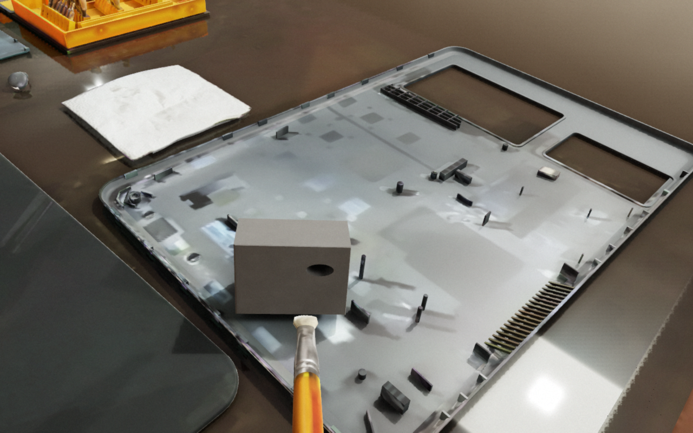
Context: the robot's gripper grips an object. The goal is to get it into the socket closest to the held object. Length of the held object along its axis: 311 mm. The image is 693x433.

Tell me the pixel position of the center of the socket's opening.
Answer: (319, 270)
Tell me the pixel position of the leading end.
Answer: (305, 315)
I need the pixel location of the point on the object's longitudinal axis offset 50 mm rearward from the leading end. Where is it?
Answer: (307, 393)
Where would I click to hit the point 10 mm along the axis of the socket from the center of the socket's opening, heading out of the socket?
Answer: (320, 282)
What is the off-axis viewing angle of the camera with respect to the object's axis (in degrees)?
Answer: 29.7°
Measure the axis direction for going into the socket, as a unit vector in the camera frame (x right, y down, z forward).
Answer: [-0.07, -0.47, 0.88]
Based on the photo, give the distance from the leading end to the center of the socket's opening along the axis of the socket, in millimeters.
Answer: 40.3 mm
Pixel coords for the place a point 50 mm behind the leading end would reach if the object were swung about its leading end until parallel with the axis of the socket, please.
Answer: (307, 411)
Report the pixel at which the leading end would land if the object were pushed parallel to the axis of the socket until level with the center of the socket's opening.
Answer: (304, 261)
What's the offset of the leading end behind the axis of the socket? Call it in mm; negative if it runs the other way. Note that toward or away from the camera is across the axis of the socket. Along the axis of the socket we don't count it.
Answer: -5.1
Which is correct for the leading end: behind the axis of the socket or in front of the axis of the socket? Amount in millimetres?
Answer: in front, 5.1 mm
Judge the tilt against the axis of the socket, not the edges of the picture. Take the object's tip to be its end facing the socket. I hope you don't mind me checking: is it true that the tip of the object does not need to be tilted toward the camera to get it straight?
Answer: No
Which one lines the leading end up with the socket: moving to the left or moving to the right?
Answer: right
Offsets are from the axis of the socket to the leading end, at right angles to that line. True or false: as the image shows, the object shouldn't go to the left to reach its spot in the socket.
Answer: True
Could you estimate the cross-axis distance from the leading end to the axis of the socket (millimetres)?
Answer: 8.7 mm
